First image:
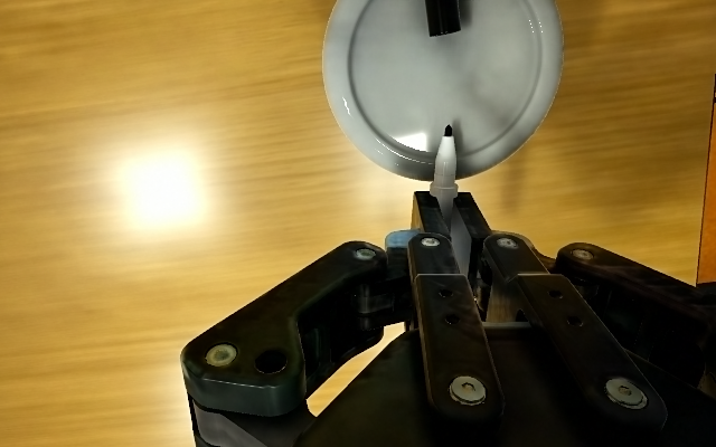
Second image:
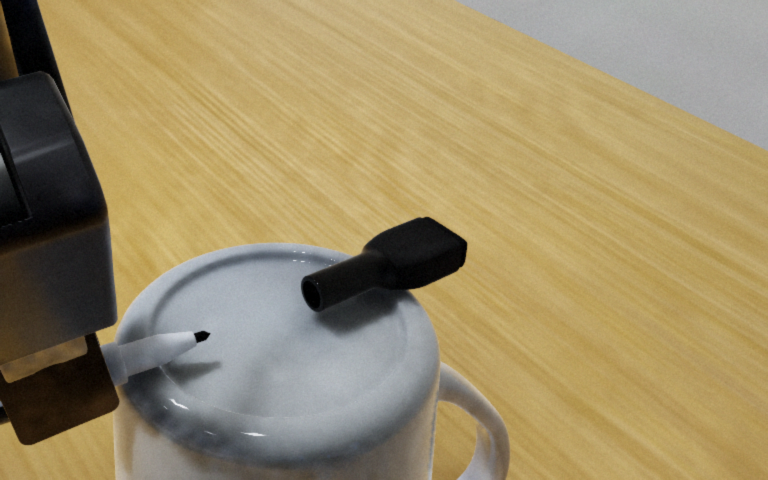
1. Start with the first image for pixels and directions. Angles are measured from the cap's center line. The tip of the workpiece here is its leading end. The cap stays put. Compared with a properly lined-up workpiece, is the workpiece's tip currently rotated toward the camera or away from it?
The tip is rotated 2° toward the camera.
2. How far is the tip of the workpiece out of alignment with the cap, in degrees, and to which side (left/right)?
12 degrees, right
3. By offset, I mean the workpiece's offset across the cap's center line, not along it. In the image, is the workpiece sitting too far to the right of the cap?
No
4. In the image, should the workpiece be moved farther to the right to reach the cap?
Yes
